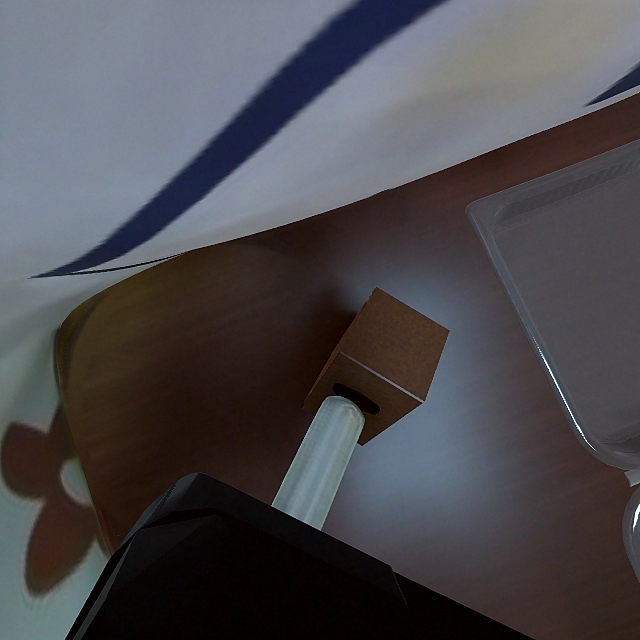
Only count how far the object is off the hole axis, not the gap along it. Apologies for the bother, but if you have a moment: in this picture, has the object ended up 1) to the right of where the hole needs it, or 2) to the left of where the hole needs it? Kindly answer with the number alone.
2
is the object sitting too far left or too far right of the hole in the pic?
too far left
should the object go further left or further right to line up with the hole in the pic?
further right
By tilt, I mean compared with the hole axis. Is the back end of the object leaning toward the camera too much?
Yes
